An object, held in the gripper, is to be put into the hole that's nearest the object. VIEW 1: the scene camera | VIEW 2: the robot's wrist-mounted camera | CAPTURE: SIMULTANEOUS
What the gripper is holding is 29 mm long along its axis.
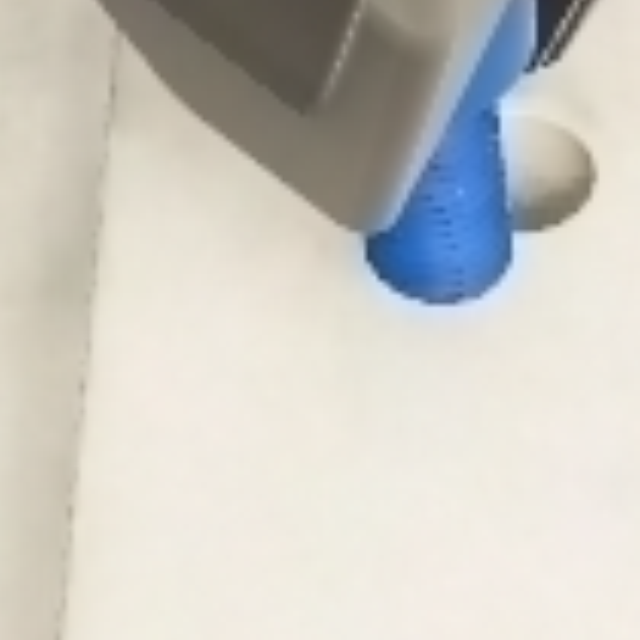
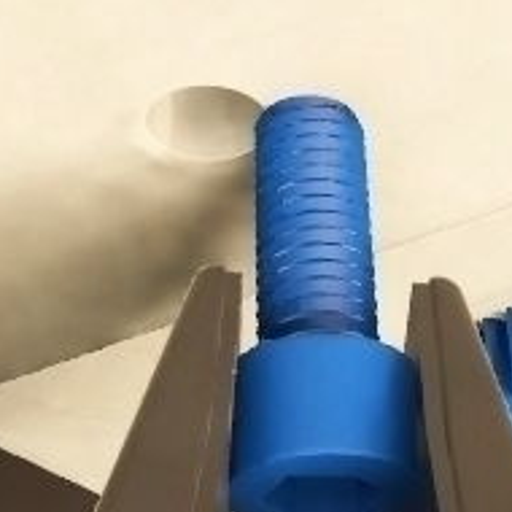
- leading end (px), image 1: (440, 251)
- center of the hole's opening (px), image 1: (517, 171)
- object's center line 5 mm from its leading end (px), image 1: (432, 203)
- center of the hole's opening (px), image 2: (207, 125)
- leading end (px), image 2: (309, 129)
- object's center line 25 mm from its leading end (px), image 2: (322, 444)
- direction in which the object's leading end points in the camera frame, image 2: [-0.02, -0.79, 0.61]
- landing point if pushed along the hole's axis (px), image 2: (309, 126)
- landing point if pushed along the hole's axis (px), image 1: (440, 254)

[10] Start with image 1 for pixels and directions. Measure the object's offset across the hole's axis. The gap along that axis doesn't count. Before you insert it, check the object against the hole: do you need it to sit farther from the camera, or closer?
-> Farther

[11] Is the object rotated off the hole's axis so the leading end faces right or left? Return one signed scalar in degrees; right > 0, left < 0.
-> -1

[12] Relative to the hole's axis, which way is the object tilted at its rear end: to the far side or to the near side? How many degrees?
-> near side, 1°

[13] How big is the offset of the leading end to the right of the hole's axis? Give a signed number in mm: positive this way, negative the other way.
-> -5

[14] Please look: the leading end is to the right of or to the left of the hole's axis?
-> left

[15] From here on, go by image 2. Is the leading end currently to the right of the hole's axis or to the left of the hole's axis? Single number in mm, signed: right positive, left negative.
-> 8
